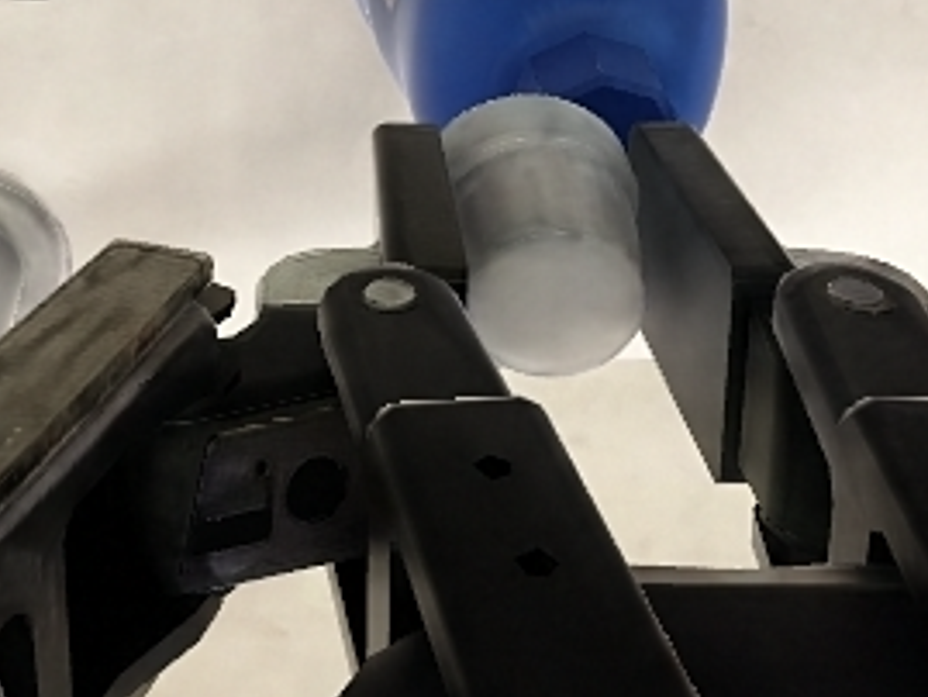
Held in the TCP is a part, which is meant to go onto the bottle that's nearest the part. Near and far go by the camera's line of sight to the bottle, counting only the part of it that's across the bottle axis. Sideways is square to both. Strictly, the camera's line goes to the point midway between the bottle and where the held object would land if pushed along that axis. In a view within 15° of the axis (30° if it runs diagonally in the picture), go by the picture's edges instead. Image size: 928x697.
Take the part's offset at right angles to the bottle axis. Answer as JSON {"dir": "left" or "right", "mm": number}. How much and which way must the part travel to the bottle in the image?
{"dir": "right", "mm": 10.4}
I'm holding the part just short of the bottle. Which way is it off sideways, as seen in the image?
Left.
